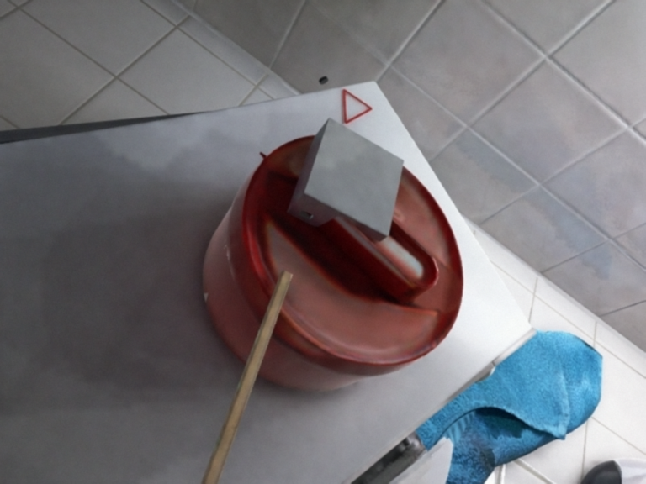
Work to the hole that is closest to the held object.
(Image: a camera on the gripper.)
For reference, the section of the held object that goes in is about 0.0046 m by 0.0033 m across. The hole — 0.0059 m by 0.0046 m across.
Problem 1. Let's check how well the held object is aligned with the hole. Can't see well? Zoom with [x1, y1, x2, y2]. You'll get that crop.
[200, 190, 360, 350]
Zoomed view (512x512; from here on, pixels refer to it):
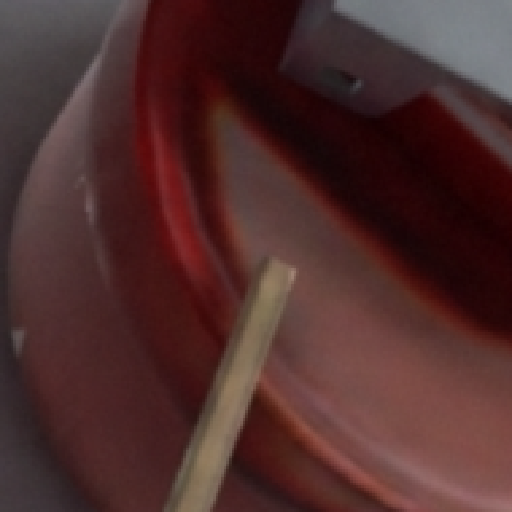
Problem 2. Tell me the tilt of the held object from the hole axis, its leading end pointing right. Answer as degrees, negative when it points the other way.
2
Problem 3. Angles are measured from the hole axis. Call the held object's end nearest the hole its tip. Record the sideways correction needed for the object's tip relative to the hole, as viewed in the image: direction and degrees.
Left, 2°
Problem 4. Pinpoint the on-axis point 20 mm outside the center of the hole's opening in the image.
[301, 195]
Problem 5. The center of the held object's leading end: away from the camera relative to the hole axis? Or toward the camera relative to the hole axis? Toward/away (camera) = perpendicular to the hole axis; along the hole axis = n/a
toward
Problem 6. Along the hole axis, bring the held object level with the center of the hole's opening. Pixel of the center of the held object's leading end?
[340, 73]
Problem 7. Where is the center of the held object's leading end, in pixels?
[277, 267]
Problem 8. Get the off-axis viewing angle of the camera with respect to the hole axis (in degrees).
54 degrees
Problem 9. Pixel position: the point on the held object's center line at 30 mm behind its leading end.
[205, 465]
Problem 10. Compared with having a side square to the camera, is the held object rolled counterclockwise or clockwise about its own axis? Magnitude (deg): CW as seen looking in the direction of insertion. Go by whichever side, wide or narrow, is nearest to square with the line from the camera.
Can't tell exactly from this view: probably between 34 degrees clockwise and 0 degrees. I'd look again from closer, or from another side.
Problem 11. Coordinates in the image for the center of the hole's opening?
[338, 80]
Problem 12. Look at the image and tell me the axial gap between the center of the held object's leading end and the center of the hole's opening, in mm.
32.7 mm
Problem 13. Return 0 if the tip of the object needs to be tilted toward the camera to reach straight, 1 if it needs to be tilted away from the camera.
0
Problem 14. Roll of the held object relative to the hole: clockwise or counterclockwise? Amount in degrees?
Unclear from this view: probably between 30 degrees clockwise and 3 degrees counterclockwise. I'd look again from closer, or from another side.
